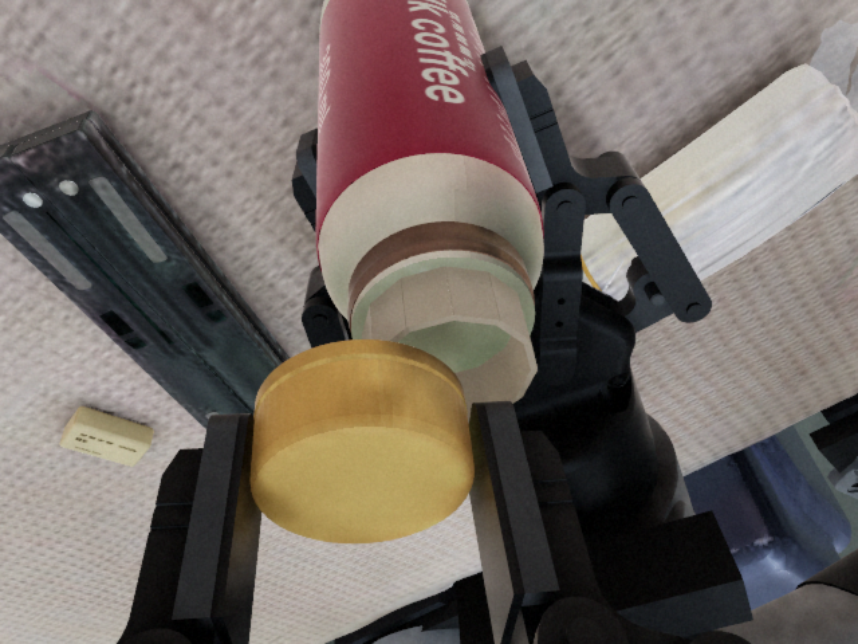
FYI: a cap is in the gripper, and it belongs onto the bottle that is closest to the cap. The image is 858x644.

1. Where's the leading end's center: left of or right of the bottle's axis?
left
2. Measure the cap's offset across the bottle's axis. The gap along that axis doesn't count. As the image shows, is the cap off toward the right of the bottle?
No
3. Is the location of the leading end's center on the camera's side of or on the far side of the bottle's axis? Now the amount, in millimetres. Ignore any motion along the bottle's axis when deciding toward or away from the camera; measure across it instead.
far side, 1.8 mm
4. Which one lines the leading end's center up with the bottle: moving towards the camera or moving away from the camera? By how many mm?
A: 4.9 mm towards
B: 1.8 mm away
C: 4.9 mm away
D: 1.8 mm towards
D
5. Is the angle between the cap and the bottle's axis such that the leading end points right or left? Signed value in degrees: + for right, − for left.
0
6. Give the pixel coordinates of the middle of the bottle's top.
(451, 376)
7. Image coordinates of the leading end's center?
(361, 410)
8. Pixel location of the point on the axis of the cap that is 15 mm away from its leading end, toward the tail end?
(364, 477)
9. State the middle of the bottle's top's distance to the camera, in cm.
13.5 cm
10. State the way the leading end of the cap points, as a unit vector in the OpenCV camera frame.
[-0.09, -0.71, 0.70]
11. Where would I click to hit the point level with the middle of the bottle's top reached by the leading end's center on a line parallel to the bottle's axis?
(361, 392)
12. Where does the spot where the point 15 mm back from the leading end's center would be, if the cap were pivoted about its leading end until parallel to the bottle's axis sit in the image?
(364, 477)
